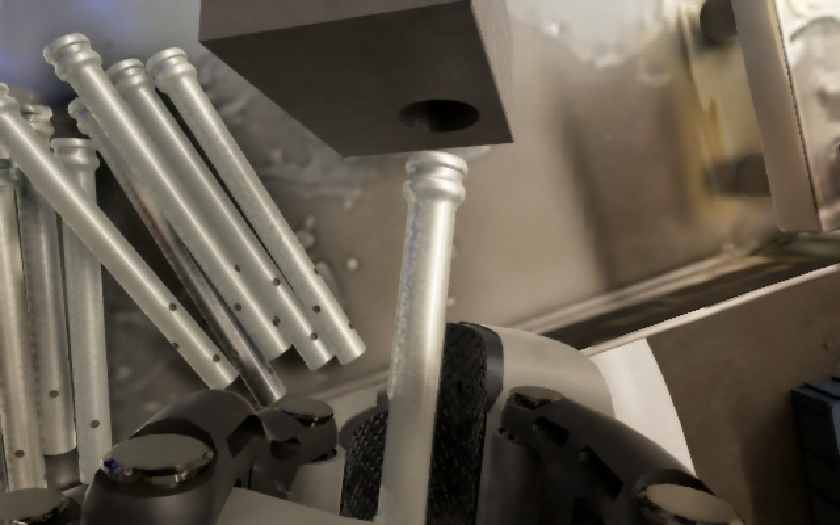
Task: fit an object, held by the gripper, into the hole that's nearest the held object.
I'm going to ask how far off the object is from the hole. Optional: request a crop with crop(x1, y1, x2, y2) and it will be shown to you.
crop(250, 40, 630, 420)
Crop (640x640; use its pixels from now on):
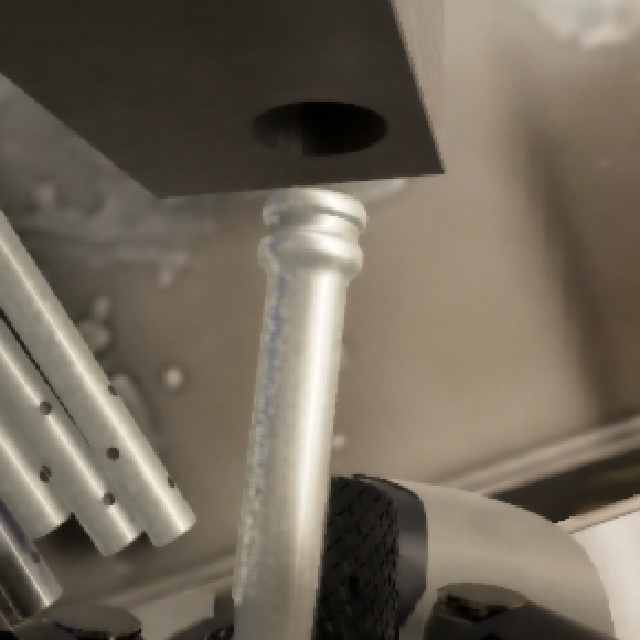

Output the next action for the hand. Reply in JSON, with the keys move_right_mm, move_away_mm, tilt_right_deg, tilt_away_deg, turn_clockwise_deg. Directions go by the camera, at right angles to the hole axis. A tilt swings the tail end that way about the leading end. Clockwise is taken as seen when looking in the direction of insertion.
{"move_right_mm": 0.4, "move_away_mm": 0.6, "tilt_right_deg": 6, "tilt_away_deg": 1, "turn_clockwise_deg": 0}

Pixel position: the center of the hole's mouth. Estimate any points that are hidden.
[318, 130]

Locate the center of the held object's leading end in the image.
[315, 204]

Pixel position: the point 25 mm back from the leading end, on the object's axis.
[297, 377]

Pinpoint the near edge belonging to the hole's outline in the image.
[318, 100]

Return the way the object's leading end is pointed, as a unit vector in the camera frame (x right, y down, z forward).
[0.11, -0.98, 0.15]

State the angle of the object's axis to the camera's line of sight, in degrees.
71

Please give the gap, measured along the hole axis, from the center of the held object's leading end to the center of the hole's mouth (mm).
11

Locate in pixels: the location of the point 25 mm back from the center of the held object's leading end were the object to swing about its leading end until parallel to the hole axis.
[315, 378]

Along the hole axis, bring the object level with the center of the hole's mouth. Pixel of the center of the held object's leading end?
[316, 128]
